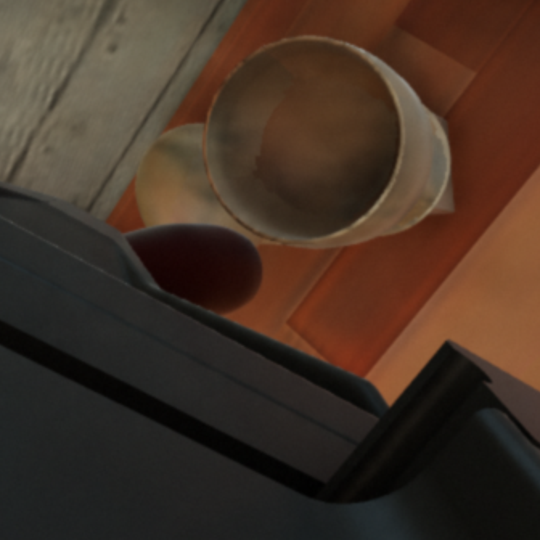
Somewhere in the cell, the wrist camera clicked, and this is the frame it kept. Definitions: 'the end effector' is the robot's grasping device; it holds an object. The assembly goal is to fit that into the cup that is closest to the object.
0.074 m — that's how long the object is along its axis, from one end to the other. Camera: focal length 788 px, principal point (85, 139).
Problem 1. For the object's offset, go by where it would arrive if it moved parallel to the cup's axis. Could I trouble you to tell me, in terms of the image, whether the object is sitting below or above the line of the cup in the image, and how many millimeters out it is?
Below, 30 mm
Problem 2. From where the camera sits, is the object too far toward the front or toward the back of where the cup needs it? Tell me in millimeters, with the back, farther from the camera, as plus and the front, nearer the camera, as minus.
+6 mm
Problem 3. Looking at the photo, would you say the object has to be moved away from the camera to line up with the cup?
No
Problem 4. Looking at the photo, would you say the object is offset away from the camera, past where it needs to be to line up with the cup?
Yes
